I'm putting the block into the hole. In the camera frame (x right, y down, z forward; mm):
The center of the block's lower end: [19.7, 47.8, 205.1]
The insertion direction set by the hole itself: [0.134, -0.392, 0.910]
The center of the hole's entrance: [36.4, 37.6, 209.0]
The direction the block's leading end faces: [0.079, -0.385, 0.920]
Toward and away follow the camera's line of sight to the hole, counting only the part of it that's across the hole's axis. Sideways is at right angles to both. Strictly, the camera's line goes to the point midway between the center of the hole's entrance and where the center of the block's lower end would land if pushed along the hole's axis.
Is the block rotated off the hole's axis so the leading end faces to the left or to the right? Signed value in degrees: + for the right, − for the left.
-3
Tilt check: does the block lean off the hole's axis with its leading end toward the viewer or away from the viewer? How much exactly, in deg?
0 degrees
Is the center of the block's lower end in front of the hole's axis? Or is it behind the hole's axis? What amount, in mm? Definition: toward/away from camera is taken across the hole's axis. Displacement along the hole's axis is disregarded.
behind, 7.3 mm
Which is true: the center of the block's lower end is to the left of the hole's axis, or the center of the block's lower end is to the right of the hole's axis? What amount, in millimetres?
left, 15.8 mm
